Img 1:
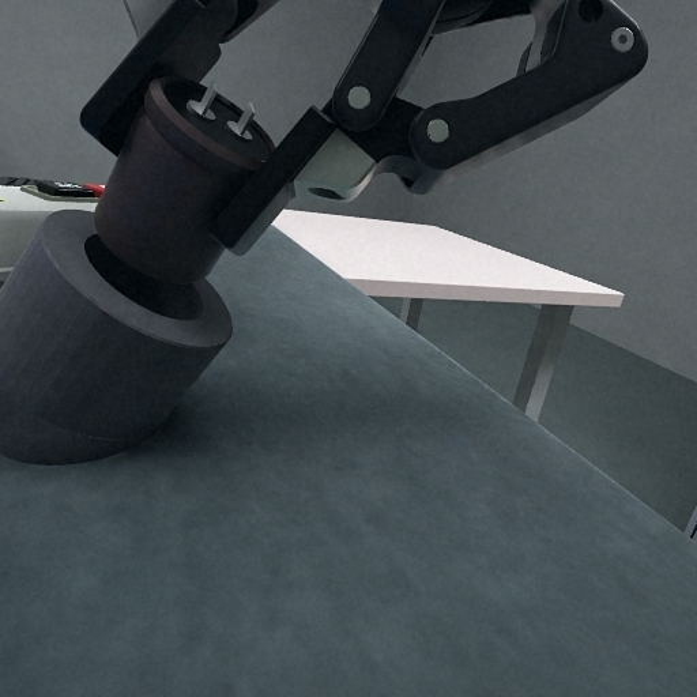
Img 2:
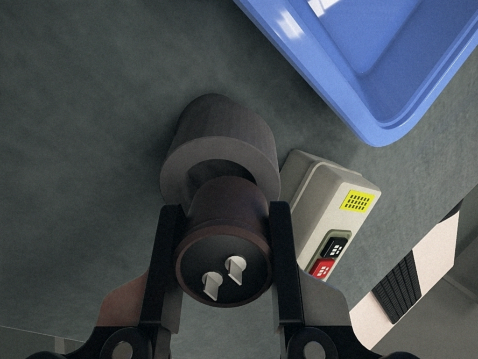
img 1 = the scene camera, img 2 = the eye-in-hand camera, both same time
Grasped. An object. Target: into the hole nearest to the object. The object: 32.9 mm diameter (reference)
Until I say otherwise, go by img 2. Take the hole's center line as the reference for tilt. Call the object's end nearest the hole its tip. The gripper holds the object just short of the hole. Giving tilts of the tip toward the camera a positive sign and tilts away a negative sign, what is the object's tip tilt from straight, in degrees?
-12.9°
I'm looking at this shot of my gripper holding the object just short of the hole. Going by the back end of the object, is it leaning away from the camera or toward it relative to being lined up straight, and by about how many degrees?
Toward the camera, 12.9°
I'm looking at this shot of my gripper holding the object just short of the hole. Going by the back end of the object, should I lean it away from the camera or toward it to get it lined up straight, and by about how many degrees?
Away from the camera, 12.9°
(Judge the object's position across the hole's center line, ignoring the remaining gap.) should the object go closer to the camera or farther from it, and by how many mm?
closer to the camera, 3.2 mm
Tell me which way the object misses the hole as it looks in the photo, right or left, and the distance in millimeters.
Right, 5.4 millimeters
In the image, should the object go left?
Yes
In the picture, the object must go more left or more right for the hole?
More left
